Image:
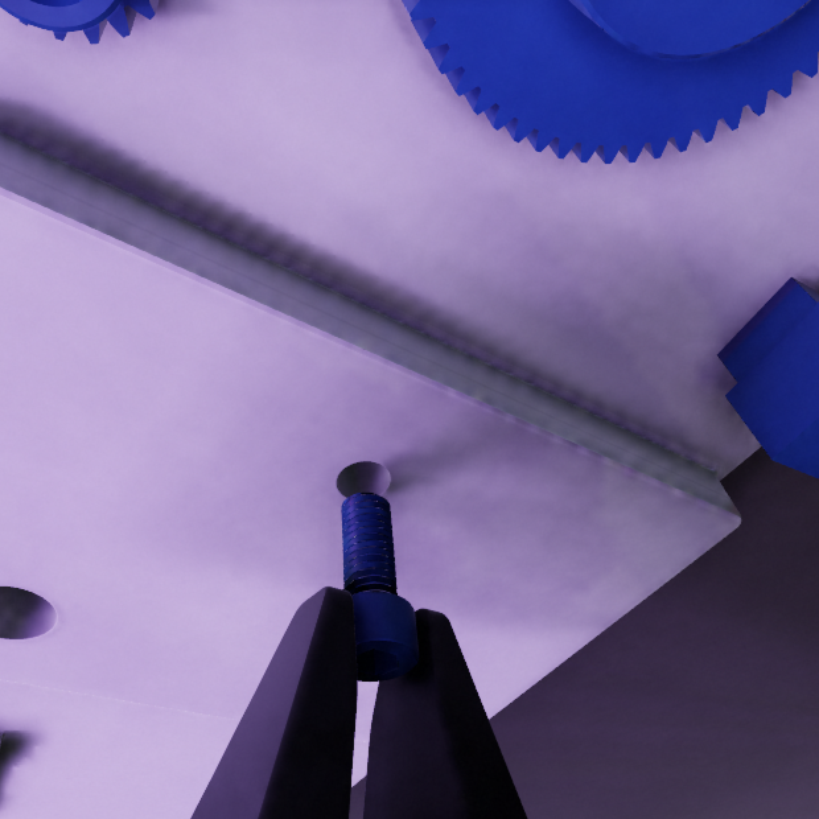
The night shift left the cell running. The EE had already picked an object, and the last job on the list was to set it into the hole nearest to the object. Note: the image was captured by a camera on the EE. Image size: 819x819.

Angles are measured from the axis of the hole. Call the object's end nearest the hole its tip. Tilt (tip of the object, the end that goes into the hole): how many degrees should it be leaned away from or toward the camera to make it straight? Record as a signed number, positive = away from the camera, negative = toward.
4°
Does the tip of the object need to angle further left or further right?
Further left
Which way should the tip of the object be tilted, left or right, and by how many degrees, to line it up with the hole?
Left, 4 degrees
